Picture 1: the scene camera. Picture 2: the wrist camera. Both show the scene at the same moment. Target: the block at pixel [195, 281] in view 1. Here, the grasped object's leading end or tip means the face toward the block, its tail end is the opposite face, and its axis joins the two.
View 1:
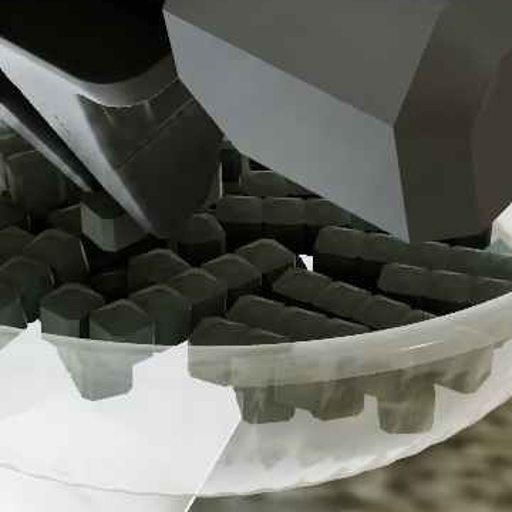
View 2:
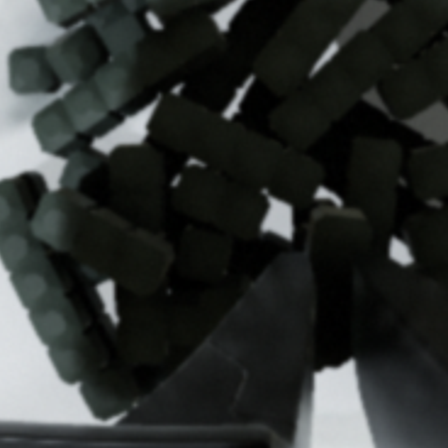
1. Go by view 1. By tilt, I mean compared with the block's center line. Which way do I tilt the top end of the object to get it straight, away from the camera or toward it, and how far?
Away from the camera, 5 degrees

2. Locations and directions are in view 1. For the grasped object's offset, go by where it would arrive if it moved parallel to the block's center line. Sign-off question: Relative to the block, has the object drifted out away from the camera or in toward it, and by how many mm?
Out away from the camera, 3.5 mm

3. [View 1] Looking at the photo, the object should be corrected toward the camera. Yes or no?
Yes

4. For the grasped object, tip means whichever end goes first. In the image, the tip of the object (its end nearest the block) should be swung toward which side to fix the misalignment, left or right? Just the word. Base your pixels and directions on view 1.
left

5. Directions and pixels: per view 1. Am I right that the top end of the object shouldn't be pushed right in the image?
No

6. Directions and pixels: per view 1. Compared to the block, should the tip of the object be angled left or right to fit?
Left.

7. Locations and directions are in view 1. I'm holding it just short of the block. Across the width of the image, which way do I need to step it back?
To the right.

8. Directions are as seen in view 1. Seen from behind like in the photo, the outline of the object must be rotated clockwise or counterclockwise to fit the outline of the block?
counterclockwise

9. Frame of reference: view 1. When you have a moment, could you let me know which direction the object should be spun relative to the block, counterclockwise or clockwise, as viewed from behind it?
Counterclockwise

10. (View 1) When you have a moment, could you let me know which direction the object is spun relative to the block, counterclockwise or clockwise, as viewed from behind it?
Clockwise
